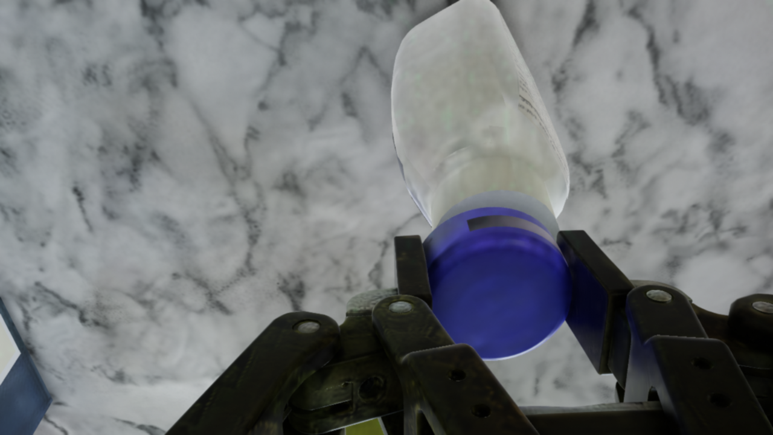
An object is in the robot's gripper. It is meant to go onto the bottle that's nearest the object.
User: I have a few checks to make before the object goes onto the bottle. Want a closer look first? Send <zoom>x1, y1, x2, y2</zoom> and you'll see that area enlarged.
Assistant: <zoom>340, 130, 610, 400</zoom>
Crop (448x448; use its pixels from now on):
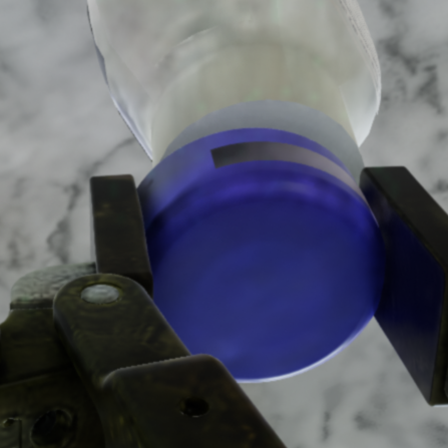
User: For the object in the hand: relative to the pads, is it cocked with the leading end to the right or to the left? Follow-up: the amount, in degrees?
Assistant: 1 degree right
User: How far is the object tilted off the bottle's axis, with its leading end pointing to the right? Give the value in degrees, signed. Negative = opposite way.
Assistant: -5
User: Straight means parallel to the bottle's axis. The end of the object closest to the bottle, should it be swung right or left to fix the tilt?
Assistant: It should be swung right.
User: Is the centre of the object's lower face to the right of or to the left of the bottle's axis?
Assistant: Left
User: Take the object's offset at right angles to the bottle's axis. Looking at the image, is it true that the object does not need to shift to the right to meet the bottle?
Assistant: No
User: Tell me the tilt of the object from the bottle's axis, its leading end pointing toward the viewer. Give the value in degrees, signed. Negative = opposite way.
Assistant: -5
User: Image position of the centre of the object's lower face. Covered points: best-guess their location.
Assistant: [241, 229]
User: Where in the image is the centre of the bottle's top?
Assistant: [258, 187]
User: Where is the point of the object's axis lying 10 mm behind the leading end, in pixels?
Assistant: [252, 264]
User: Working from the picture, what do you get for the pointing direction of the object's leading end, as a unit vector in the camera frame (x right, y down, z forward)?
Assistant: [-0.03, -0.47, 0.88]
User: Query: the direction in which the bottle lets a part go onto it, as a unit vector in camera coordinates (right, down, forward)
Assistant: [0.04, -0.57, 0.82]
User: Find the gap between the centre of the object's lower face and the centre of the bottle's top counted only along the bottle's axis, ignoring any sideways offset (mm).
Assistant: 10.3
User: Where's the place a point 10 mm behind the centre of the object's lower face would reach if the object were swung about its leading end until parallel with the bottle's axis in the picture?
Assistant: [247, 269]
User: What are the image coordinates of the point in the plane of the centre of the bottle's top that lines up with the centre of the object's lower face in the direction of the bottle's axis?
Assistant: [236, 192]
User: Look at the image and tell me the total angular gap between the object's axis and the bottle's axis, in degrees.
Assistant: 7
